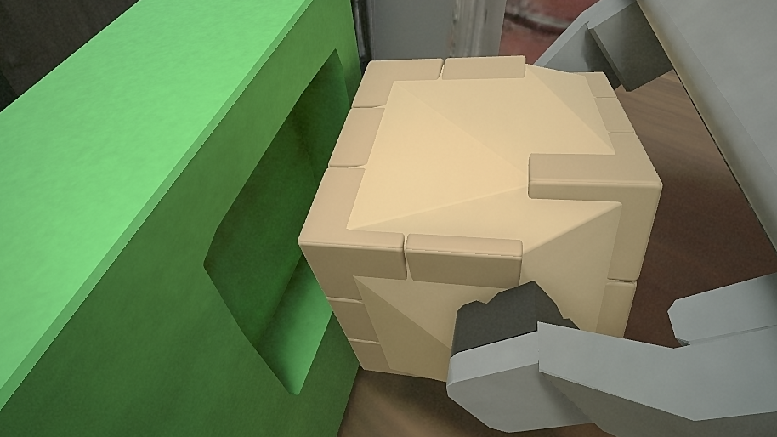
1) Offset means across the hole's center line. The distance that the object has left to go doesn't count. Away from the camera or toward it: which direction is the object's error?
Away from the camera.

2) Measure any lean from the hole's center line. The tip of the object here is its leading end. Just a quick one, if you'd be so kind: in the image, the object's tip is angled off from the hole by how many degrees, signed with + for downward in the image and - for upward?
+6°

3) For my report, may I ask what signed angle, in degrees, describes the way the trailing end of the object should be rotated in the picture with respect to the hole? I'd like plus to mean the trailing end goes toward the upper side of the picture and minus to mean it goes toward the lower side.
-6°

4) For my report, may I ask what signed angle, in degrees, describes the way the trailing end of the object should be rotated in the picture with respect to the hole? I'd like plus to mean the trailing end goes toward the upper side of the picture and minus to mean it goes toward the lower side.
-6°

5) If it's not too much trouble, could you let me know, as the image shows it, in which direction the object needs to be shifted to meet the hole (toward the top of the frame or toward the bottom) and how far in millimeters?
Toward the bottom of the frame, 4.2 mm

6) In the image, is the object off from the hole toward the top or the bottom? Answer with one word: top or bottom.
top
